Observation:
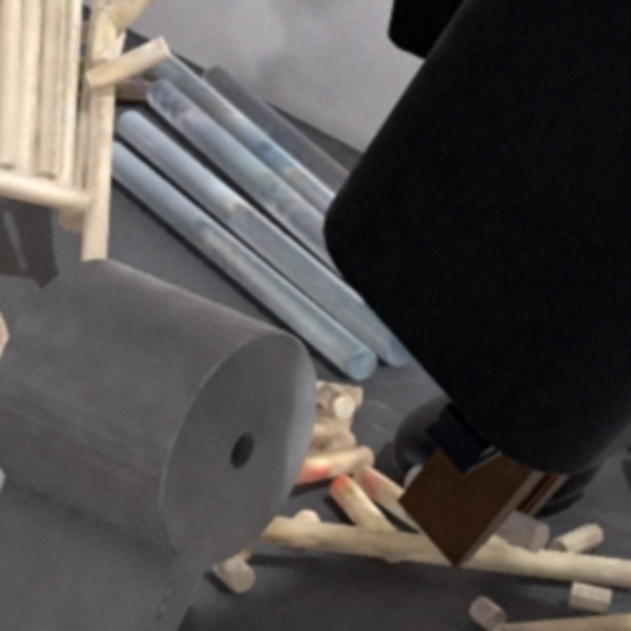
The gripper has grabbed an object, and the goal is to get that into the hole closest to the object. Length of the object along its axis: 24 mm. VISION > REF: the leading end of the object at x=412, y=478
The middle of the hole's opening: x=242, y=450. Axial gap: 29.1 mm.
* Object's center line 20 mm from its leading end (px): x=521, y=530
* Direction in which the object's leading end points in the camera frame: [-0.78, -0.37, 0.50]
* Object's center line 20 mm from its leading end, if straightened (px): x=523, y=526
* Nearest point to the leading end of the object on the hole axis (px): x=395, y=518
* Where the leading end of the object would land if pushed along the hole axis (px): x=259, y=412

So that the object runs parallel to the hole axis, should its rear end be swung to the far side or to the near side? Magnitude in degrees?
Far side, 0.7°
